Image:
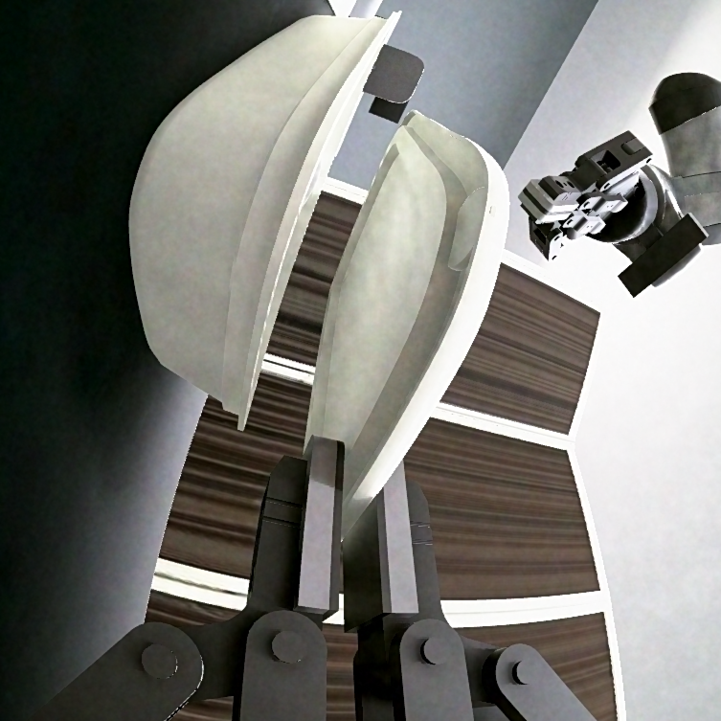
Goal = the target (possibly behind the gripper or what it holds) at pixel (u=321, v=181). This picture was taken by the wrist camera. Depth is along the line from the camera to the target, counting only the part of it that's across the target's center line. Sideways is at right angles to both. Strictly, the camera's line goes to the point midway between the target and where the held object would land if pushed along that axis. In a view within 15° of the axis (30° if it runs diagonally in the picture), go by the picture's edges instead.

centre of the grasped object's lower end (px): [357, 264]
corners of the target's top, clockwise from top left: [402, 5], [239, 453], [300, 189], [325, 179]
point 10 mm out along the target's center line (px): [345, 189]
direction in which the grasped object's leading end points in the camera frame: [-0.92, -0.27, -0.29]
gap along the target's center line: 24.1 mm
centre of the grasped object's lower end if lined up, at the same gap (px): [377, 201]
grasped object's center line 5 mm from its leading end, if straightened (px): [370, 268]
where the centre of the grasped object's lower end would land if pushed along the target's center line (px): [298, 244]
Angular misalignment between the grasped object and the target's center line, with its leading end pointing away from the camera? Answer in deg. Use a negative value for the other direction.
1
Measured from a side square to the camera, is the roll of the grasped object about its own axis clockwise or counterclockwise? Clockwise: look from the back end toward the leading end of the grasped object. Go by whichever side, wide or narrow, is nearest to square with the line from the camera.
counterclockwise
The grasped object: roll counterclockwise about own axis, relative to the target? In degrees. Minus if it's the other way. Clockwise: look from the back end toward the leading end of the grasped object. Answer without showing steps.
-21
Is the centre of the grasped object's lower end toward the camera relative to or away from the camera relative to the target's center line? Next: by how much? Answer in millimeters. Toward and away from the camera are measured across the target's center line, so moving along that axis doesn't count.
Hard to tell from this view: somewhere between 21.0 mm toward and 0.0 mm. I'd look again from closer, or from another side.
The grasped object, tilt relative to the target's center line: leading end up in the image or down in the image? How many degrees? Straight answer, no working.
0 degrees
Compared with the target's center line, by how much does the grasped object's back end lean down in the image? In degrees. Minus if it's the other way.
0
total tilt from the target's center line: 1 degree
